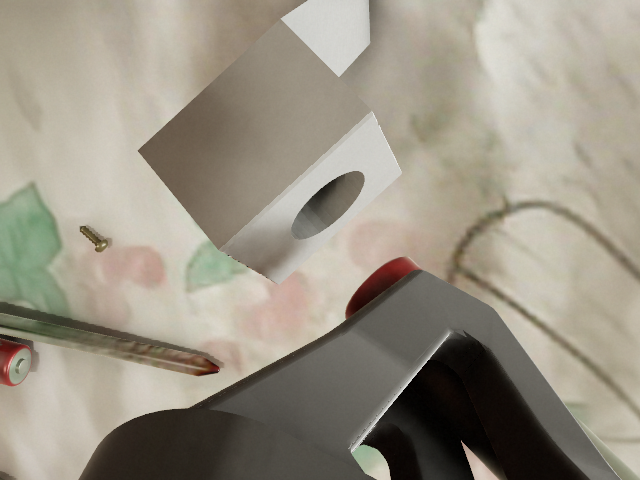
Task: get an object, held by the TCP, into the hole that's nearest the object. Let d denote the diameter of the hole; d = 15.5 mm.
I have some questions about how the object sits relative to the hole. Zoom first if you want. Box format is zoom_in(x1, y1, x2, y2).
zoom_in(220, 150, 460, 390)
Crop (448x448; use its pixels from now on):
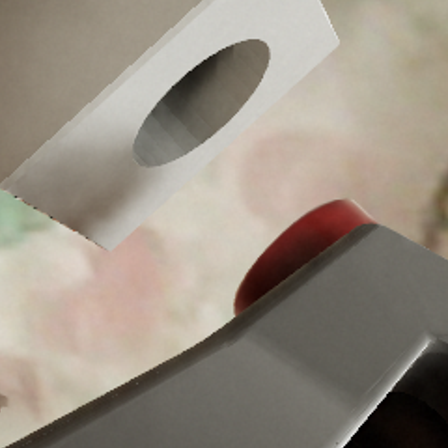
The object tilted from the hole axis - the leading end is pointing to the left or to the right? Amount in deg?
left, 3.2°
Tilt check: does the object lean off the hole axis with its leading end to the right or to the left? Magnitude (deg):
left, 3.2°
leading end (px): (280, 245)
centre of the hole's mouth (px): (202, 104)
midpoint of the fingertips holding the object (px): (378, 335)
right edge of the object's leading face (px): (336, 189)
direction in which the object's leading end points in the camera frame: [-0.66, -0.66, 0.36]
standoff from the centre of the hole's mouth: 14.2 mm
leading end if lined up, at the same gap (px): (307, 220)
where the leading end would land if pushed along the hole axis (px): (176, 128)
